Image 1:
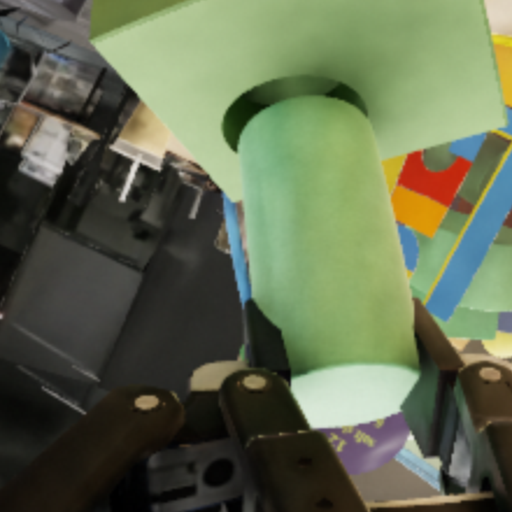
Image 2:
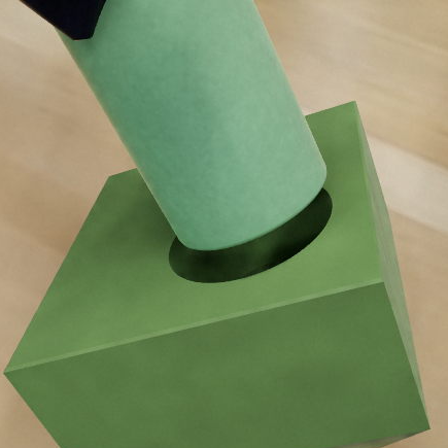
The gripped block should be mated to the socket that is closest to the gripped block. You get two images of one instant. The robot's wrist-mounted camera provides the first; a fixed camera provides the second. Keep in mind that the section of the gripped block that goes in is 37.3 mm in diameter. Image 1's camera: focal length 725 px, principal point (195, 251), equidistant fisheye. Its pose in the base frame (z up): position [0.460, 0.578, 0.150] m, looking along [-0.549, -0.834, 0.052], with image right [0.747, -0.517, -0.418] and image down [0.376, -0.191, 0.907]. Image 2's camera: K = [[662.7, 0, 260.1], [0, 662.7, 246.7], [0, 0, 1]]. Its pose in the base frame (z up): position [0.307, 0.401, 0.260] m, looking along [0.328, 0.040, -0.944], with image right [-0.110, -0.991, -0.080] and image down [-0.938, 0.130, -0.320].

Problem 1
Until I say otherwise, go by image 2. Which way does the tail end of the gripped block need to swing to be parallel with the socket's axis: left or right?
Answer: right

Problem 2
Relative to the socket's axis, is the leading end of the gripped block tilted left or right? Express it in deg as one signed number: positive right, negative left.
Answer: 4

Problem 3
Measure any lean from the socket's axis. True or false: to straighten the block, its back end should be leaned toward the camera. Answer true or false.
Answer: true

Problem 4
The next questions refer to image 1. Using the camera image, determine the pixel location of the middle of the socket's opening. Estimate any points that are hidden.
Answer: (295, 124)

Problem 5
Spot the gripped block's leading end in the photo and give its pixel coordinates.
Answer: (306, 143)

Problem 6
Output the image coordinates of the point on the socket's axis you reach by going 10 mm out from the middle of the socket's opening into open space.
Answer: (299, 154)

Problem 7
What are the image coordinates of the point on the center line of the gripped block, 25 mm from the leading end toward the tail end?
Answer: (317, 217)

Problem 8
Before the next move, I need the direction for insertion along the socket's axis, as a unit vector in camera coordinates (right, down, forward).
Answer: [-0.03, -0.88, 0.47]

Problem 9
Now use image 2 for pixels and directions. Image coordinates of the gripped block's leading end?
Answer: (252, 202)

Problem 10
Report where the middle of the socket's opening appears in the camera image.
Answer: (248, 227)

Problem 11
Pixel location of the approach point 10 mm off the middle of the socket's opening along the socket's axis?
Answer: (233, 191)

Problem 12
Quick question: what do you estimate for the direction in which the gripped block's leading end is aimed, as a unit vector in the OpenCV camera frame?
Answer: [0.42, 0.79, 0.46]

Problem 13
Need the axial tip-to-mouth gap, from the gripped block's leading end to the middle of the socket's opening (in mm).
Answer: 5.0

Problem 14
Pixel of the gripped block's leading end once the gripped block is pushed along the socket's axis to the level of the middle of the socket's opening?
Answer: (259, 220)

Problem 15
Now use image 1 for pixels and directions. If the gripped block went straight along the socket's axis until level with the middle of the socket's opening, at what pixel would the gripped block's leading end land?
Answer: (303, 128)

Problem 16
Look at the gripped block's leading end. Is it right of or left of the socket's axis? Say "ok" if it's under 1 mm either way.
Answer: right

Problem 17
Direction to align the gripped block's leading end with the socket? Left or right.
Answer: left
